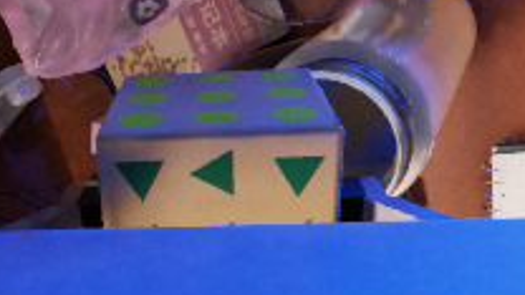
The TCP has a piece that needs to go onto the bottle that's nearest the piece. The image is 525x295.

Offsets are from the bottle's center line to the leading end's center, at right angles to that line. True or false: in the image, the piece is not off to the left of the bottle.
False
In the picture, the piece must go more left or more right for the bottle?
More right
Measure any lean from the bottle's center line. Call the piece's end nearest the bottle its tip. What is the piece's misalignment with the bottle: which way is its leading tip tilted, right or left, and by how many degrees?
Left, 24.8 degrees
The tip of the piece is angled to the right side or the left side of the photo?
It is angled to the left side.
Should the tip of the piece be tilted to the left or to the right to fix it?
The tip should be tilted to the right.
